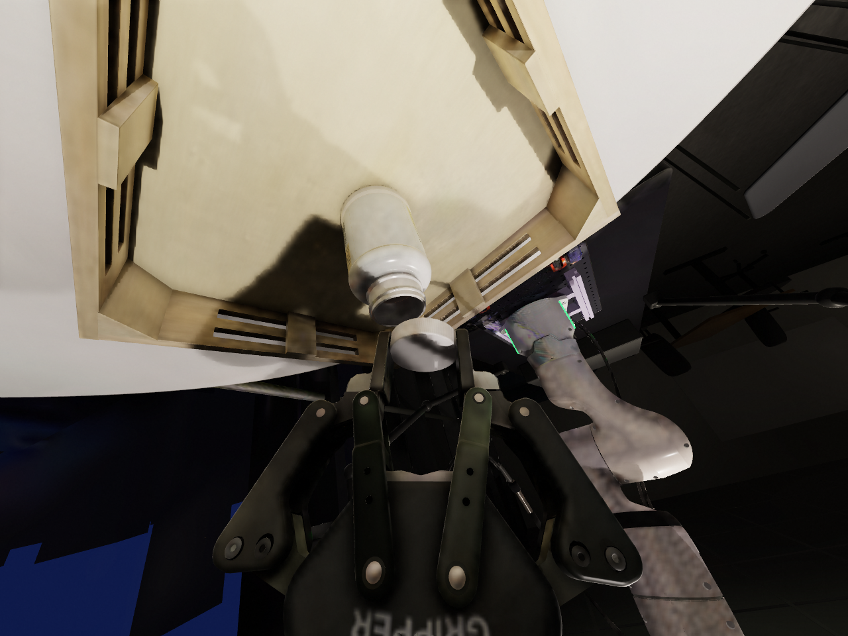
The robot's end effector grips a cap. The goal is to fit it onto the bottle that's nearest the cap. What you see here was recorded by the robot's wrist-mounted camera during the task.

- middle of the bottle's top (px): [399, 311]
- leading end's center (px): [424, 339]
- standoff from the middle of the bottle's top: 20.6 mm
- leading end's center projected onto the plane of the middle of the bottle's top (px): [416, 312]
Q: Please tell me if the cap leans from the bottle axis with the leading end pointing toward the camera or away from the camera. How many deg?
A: away, 11 deg
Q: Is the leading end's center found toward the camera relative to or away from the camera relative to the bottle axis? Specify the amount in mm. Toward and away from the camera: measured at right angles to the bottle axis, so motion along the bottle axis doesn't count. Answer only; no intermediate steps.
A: away, 5.6 mm
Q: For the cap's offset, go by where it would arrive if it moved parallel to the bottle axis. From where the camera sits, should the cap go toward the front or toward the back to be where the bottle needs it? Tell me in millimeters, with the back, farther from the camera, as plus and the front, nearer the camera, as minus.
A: -5.6 mm
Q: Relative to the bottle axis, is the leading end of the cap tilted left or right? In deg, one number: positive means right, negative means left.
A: 14
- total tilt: 18 deg
